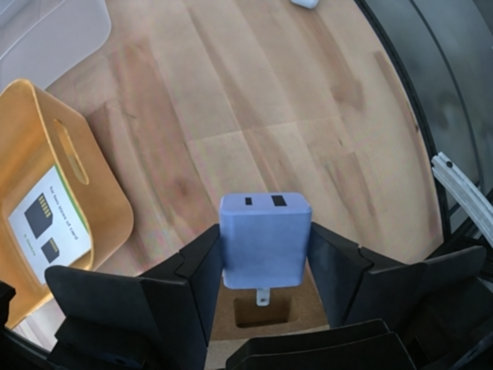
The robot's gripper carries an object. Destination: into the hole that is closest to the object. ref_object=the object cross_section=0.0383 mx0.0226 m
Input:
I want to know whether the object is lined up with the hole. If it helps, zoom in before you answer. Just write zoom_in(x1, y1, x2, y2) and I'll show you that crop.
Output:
zoom_in(140, 120, 390, 370)
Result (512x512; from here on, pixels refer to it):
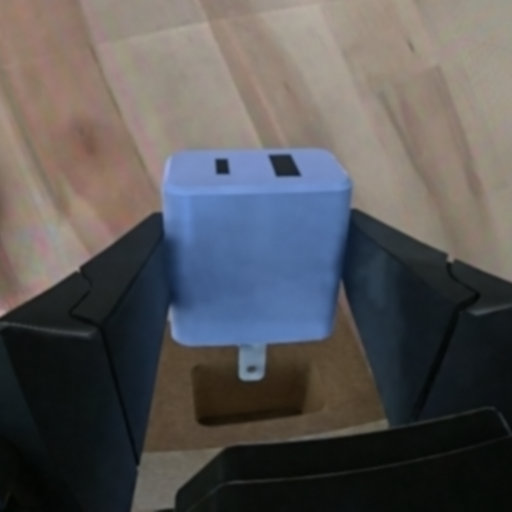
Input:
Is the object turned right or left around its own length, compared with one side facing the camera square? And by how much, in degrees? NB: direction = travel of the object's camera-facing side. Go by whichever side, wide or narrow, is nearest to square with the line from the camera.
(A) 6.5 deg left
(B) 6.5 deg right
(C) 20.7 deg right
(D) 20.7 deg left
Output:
B
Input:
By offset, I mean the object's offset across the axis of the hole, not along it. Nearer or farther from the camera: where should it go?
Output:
farther
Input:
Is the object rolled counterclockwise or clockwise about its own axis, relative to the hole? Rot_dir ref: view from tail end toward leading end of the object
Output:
Clockwise
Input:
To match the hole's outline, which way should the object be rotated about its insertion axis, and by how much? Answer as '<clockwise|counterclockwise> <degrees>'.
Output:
counterclockwise 4.4
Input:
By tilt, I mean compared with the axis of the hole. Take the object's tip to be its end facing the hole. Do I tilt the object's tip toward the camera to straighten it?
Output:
No.
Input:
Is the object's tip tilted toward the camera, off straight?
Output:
Yes.
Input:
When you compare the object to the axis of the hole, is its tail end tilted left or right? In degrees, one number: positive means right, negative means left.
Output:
0.0
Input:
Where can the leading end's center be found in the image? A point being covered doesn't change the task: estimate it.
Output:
(249, 361)
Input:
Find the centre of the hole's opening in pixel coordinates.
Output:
(256, 388)
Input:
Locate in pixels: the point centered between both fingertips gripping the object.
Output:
(251, 238)
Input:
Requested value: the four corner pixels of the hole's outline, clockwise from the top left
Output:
(188, 364), (310, 350), (330, 409), (194, 427)
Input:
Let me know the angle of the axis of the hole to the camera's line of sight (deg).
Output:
34.9
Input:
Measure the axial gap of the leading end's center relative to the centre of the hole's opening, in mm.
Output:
20.9
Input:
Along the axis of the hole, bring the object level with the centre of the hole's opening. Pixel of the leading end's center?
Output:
(247, 402)
